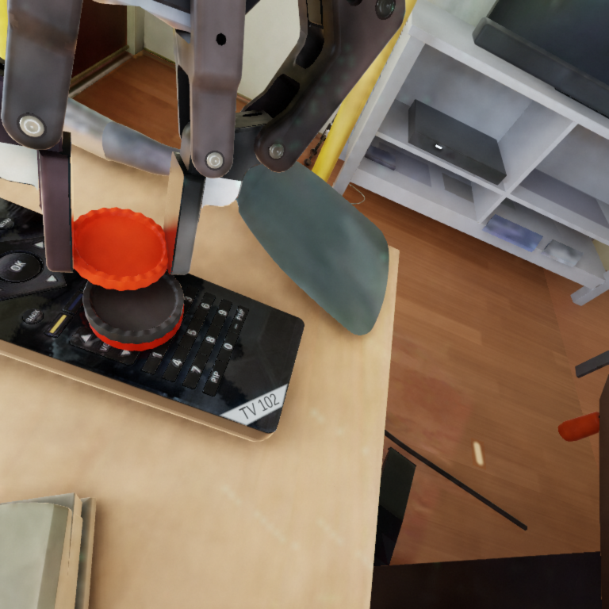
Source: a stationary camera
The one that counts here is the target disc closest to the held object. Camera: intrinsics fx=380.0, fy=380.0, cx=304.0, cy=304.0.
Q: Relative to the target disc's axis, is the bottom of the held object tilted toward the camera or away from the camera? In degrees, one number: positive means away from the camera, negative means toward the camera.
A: 3
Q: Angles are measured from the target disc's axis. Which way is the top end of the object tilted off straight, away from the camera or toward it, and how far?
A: Toward the camera, 3 degrees
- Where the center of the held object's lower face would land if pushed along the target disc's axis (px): [121, 261]
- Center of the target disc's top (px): [135, 295]
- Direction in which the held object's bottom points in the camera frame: [-0.43, 0.51, 0.74]
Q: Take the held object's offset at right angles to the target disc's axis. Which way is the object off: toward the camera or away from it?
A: Away from the camera, 15.1 mm.
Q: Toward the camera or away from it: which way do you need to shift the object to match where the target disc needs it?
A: Toward
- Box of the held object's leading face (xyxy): [67, 218, 168, 291]
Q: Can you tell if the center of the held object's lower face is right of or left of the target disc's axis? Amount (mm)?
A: Left, 4.5 mm
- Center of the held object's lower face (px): [120, 253]
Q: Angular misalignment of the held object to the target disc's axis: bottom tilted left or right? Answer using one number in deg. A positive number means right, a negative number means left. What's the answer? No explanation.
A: -5
